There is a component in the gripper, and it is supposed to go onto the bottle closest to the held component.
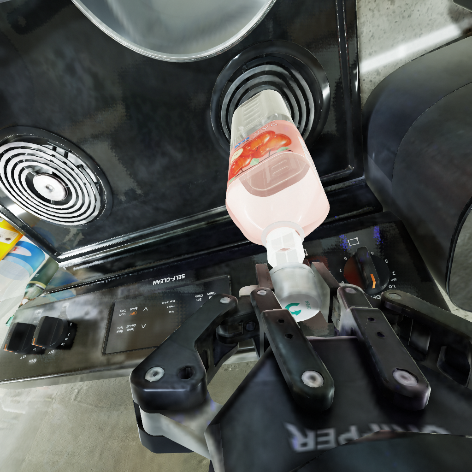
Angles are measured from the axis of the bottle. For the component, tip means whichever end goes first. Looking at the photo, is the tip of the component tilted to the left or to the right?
To the left.
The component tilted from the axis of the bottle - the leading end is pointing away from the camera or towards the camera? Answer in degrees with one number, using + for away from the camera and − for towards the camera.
4
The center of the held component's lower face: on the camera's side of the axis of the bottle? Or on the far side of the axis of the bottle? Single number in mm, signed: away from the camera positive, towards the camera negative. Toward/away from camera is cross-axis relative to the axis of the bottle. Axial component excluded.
-0.3
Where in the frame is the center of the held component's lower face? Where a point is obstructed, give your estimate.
(289, 278)
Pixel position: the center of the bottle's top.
(286, 259)
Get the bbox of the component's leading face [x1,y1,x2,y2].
[265, 261, 313, 293]
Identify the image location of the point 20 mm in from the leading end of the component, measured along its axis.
(295, 303)
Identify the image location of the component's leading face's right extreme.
(314, 274)
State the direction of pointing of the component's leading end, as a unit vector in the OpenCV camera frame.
[-0.01, -0.62, 0.78]
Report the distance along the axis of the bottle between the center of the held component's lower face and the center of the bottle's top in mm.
17.0 mm
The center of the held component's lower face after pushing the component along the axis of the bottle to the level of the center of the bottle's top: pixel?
(286, 259)
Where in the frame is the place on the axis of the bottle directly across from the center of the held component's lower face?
(289, 278)
